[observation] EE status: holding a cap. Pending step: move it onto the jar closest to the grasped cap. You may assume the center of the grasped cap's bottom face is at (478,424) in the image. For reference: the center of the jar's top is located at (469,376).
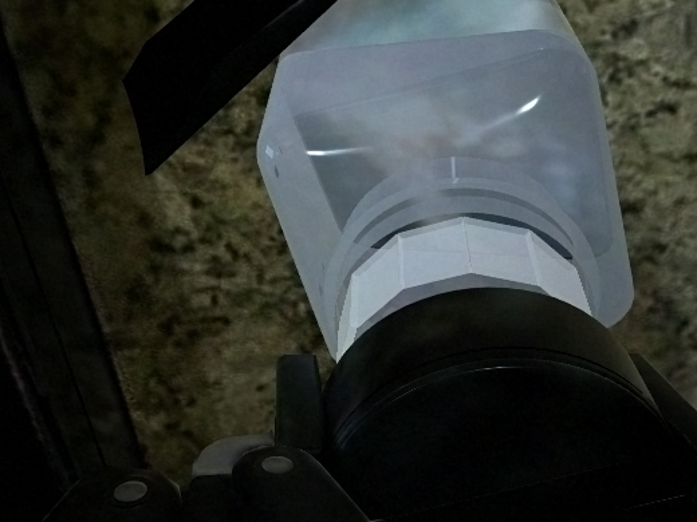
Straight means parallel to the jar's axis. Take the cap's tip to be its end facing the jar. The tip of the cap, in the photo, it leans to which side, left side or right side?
left
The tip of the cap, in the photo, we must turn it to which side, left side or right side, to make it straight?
right
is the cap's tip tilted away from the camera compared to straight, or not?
yes
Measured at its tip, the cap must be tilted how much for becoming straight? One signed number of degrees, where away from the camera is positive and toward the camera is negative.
-4.2°
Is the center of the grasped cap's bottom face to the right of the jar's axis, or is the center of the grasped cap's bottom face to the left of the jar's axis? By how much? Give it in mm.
0 mm
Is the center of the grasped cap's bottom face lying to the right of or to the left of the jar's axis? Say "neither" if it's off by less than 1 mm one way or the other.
neither
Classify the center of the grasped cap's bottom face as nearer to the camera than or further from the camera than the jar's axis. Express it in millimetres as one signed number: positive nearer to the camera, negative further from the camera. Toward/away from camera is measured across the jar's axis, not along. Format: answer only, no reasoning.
0
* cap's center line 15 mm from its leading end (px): (494,489)
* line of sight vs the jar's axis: 41.0°
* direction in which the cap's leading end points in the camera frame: [0.02, -0.42, 0.91]
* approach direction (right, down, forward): [0.08, -0.50, 0.86]
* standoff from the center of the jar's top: 12 mm
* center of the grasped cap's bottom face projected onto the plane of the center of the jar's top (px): (471,375)
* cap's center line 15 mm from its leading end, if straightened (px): (487,495)
